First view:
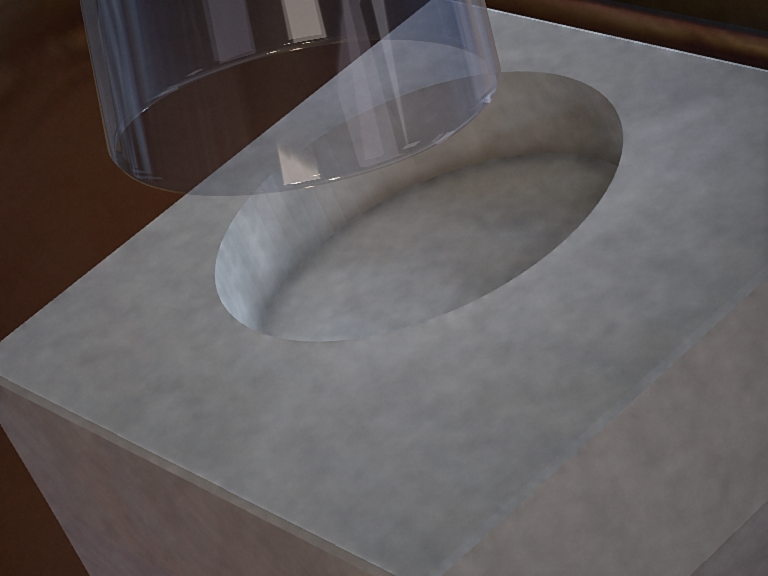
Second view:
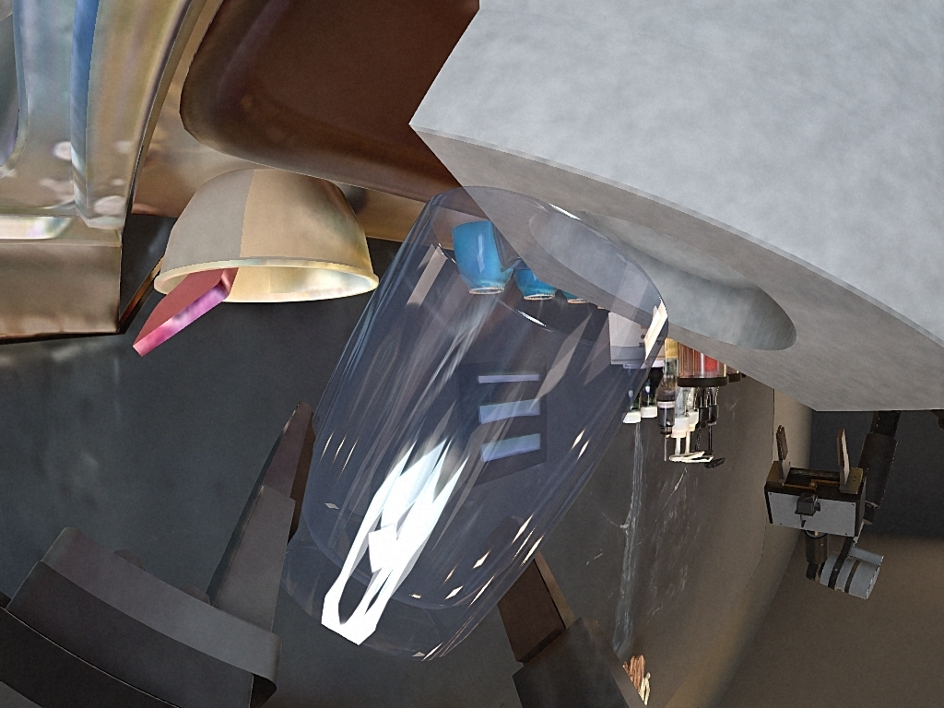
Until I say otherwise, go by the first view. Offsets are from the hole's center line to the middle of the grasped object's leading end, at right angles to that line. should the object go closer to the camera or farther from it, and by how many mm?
closer to the camera, 30 mm
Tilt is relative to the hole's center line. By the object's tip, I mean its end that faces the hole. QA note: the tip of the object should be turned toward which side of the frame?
Right
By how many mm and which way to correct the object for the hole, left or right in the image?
12 mm right
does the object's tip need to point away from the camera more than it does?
yes
